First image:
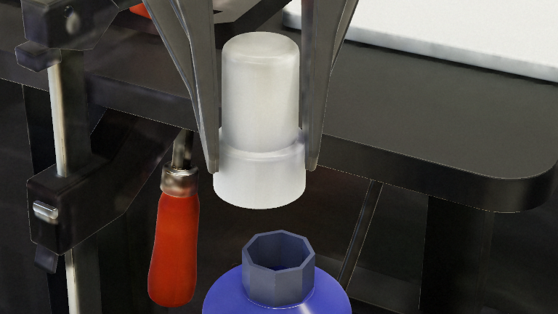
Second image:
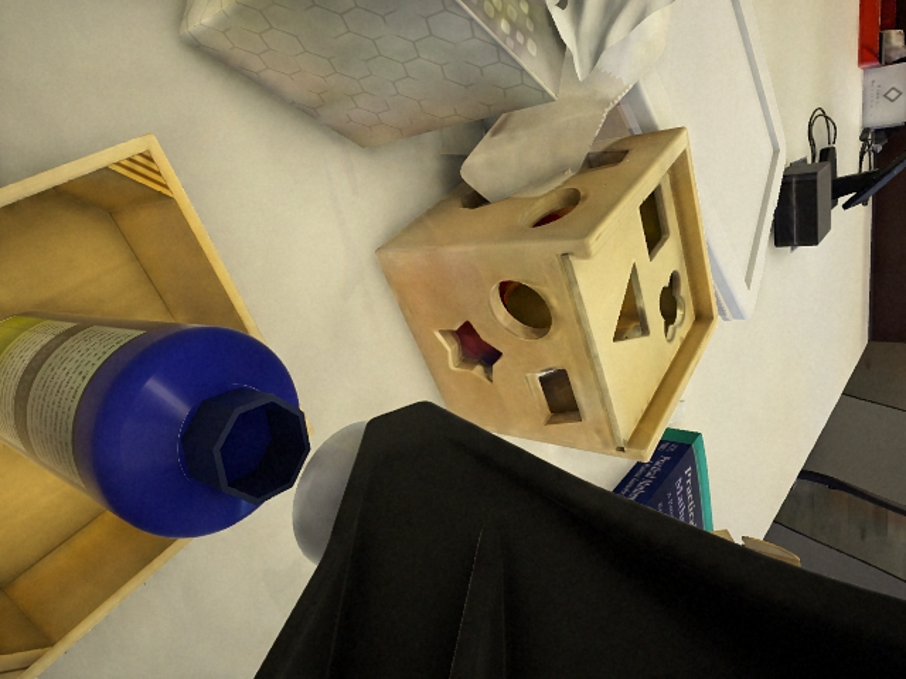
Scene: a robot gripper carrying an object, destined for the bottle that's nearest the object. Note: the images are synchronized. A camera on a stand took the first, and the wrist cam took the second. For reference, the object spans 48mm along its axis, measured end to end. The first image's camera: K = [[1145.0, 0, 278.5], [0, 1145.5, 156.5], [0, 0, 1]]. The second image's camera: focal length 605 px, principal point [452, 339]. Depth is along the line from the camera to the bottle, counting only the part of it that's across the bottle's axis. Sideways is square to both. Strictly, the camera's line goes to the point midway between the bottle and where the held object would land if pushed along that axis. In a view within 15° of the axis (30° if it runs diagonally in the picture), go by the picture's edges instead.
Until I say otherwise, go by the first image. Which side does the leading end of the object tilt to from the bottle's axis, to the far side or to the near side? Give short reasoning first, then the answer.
If it were straight, the object would be seen about 56° from end-on
It's seen about 60° from end-on
Its back end leans 60 - 56 = 4° to the far side, so its leading end points to the near side
Final answer: near side
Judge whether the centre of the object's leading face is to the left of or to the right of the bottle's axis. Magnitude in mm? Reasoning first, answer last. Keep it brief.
Leading end at [259, 185], bottle at [278, 251]
Gap along the axis ≈ 25.3 mm
Pushed straight on, it lands at [258, 250]
Its miss has a component of 19.5 px left
Scale that way ≈ 3.09 px/mm
Offset = 19.5 / 3.09 = 6.3 mm
Final answer: left, 6.3 mm
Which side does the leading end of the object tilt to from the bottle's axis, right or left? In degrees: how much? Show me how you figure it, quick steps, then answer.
Leading end at [259, 185]
30 mm back along its center line: [259, 99]
If it were straight, that would be at [260, 102]
The difference has a component of 0.8 px left
At about 3.34 px/mm, that's 0.8 / 3.34 = 0.2 mm
Its back end leans asin(0.2 / 30) = 0° that way
Final answer: 0°
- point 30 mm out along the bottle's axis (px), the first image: [279, 173]
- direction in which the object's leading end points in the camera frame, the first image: [-0.01, 0.88, 0.48]
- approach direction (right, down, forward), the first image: [-0.02, 0.84, 0.53]
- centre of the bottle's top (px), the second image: [265, 449]
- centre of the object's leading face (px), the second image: [357, 494]
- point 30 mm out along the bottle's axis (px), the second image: [356, 478]
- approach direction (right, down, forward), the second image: [-0.76, -0.06, 0.65]
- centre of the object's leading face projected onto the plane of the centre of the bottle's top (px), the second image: [281, 468]
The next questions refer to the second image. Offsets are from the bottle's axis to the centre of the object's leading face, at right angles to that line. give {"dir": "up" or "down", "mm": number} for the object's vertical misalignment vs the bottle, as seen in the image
{"dir": "down", "mm": 2.6}
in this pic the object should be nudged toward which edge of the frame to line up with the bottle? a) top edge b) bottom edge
a
